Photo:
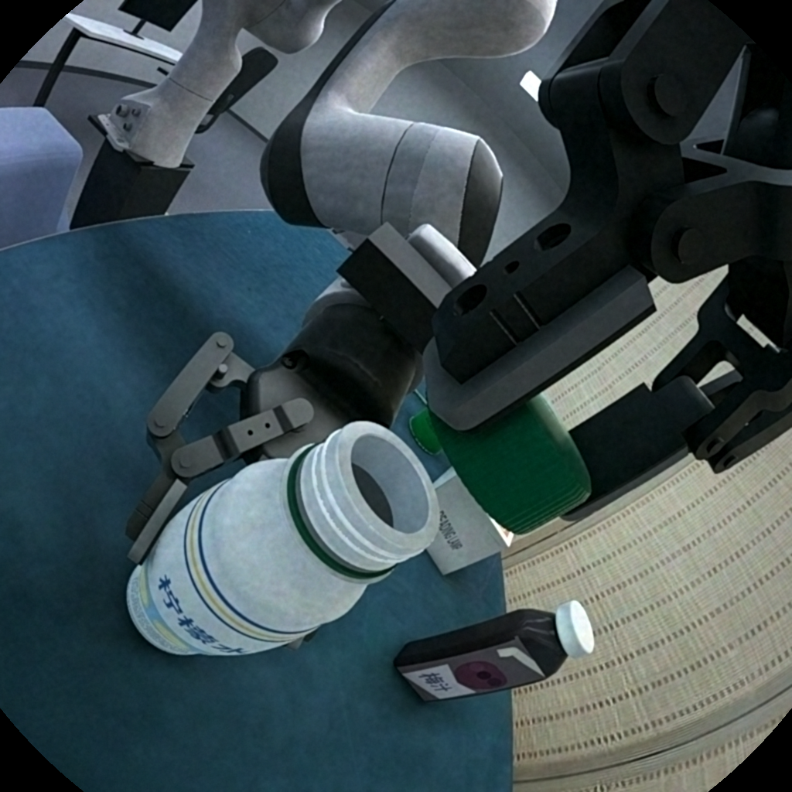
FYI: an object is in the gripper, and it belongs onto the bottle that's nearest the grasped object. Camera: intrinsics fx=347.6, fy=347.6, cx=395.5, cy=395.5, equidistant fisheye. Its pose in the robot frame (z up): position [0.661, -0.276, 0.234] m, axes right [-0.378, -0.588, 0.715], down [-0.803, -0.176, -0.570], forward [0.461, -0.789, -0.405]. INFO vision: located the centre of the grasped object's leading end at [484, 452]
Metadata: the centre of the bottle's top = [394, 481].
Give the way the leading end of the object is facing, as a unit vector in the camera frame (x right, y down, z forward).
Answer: [-0.72, 0.56, 0.40]
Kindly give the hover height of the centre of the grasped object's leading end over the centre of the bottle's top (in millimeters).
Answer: 19.5 mm
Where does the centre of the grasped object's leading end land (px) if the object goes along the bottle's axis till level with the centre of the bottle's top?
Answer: [421, 491]
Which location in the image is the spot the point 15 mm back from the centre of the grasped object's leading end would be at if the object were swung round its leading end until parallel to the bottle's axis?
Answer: [539, 416]
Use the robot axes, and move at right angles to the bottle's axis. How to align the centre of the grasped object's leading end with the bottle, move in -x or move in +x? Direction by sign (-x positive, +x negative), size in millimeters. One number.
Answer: -3.2
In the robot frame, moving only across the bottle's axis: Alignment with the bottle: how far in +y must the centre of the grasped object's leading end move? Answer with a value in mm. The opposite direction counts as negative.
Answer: 9.4
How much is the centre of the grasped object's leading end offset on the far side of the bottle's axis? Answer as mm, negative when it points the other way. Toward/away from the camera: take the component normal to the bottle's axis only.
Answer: 8.2
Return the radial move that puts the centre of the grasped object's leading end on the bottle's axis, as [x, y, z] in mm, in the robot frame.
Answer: [3.2, 9.4, 0.0]
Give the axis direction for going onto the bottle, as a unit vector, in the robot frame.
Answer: [0.00, 0.00, -1.00]
